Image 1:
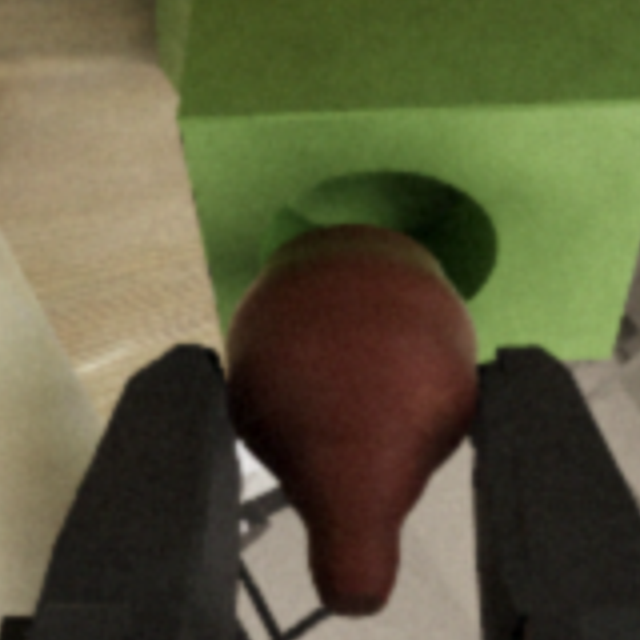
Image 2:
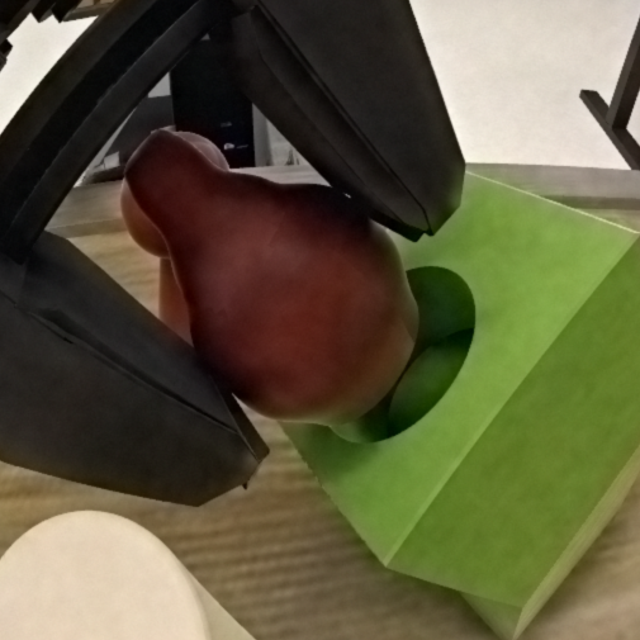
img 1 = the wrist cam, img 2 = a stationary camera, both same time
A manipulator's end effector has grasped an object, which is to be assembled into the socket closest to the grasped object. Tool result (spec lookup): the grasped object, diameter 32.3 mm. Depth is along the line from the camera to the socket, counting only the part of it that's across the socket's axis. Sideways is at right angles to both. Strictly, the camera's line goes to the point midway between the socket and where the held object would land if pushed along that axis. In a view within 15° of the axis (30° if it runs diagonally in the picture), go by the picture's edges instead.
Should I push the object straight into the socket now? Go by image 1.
Not yet. Move the object 4.0 mm to the right. Then guide it straight in.
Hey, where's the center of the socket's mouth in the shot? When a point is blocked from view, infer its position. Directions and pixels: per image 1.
[378, 257]
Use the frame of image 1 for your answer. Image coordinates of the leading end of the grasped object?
[350, 289]
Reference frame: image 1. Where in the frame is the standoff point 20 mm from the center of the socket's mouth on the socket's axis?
[383, 375]
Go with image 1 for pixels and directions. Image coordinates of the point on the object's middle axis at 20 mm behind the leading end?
[351, 412]
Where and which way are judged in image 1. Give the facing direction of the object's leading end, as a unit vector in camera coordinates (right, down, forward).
[0.01, -0.75, 0.66]
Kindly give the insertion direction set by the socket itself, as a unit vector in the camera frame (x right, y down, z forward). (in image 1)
[0.00, -0.76, 0.65]
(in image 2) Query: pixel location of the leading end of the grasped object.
[355, 351]
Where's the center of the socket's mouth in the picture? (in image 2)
[390, 348]
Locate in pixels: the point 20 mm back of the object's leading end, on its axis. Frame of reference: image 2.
[267, 275]
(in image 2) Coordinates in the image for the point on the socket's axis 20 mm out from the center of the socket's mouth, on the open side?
[310, 275]
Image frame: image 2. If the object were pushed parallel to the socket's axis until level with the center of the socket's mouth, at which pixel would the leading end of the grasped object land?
[376, 368]
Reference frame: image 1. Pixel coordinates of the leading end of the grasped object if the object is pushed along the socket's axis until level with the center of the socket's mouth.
[349, 259]
